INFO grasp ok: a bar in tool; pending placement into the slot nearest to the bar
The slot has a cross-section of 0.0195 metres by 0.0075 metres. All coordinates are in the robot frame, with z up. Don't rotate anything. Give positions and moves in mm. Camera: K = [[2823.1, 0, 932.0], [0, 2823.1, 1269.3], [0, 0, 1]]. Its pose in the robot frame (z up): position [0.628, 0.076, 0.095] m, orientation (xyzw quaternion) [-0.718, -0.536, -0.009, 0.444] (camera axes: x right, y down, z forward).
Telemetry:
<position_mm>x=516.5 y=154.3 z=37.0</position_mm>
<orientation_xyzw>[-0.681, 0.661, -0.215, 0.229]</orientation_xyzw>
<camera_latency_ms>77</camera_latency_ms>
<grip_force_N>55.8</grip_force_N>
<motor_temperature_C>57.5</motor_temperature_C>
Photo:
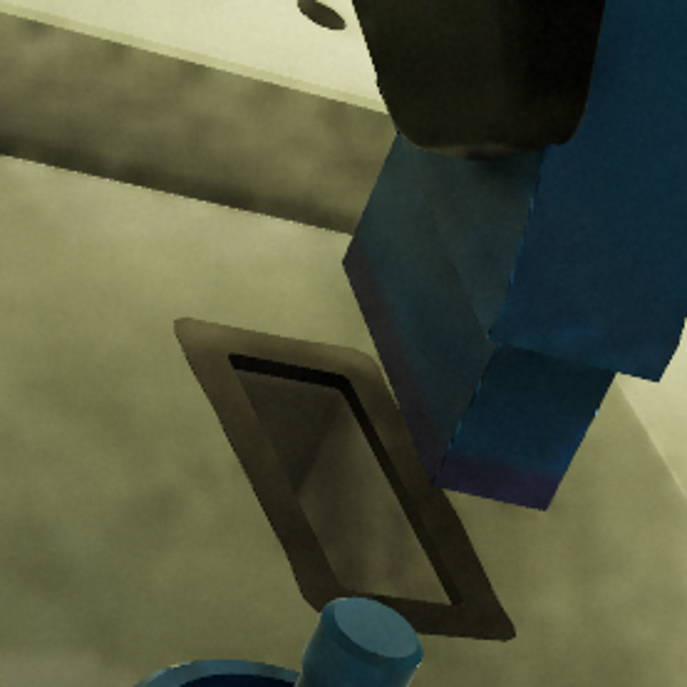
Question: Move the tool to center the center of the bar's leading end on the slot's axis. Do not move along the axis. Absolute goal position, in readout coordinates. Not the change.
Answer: x=515.8 y=151.8 z=37.0
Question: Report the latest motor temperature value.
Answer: 57.5 C
